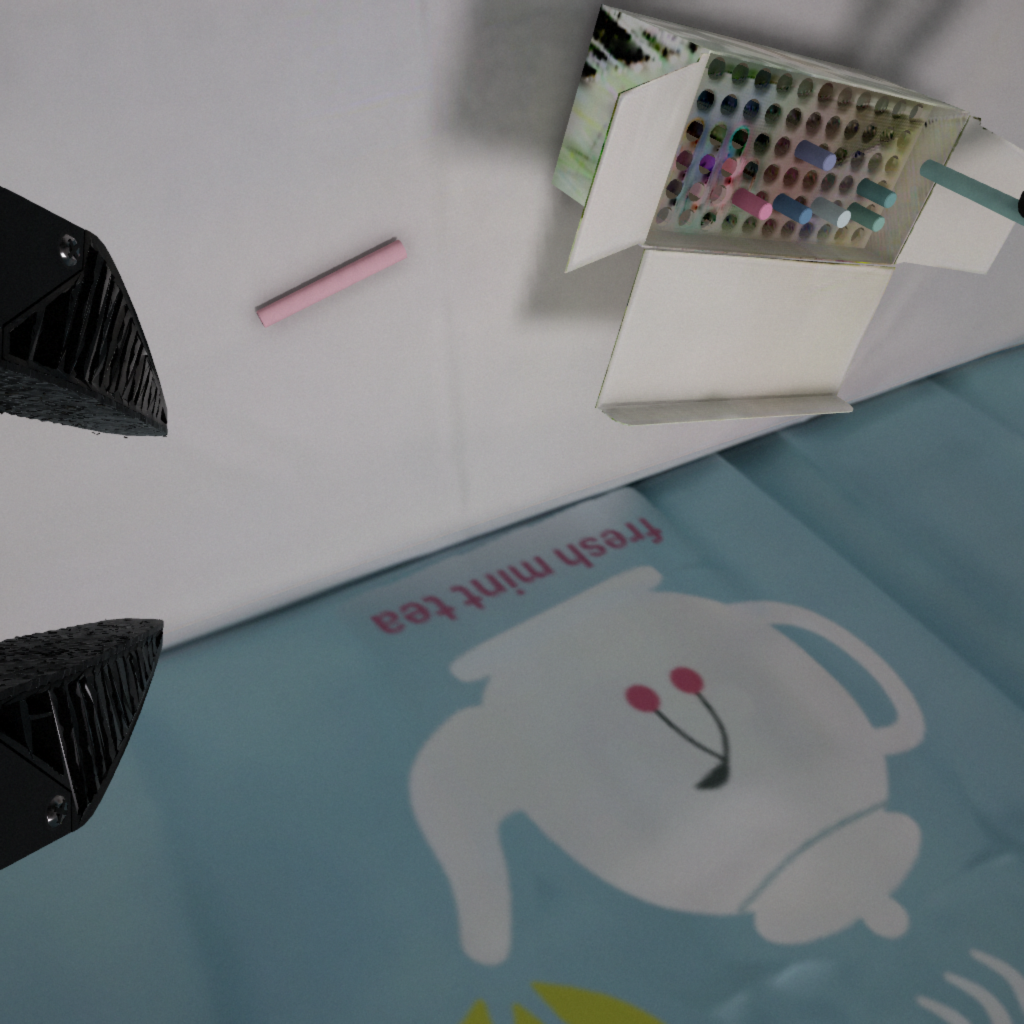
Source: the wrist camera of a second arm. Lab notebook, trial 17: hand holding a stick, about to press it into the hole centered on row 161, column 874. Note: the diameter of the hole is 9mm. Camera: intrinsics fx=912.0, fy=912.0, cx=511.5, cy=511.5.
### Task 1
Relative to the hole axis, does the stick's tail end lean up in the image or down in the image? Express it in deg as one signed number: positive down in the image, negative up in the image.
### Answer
1

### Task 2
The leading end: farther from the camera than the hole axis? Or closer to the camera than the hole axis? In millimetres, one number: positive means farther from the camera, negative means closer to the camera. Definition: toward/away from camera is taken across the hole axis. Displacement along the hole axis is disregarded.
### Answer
2

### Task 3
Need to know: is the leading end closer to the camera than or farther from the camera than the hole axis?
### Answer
farther

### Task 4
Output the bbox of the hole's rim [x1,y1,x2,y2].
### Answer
[867, 152, 881, 170]

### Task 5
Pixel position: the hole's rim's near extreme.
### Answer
x=869, y=159

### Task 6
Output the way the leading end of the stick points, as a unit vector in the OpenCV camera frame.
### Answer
[-0.47, -0.60, 0.64]

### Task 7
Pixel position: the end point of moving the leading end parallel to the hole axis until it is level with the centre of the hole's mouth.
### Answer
x=885, y=149

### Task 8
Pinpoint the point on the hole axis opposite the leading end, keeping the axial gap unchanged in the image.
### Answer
x=914, y=180
